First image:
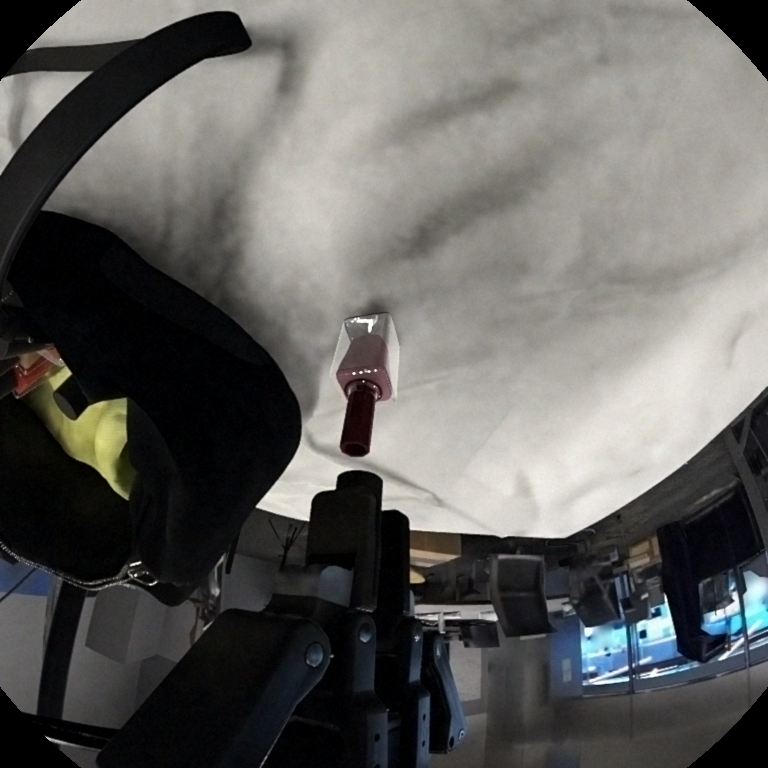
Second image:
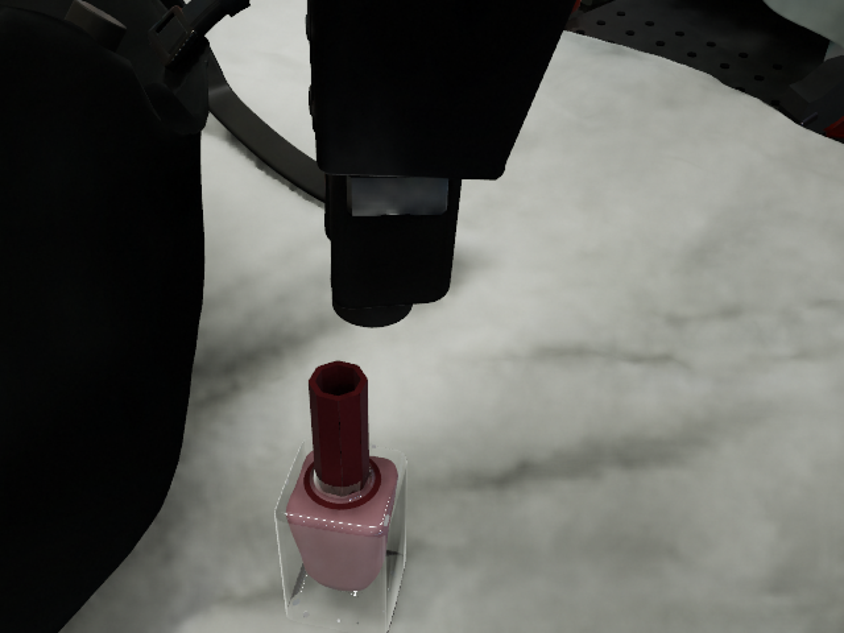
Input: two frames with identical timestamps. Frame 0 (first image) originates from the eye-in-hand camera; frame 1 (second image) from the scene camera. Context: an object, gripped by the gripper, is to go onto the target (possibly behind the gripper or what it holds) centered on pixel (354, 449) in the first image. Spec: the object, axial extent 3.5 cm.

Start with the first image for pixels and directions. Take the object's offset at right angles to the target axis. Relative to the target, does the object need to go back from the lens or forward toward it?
Back from the lens, 8.1 mm.

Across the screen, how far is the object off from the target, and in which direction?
3.7 mm to the right

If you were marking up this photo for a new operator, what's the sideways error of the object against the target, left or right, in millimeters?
Right, 3.7 mm

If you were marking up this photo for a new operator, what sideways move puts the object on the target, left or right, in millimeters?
Left, 3.7 mm
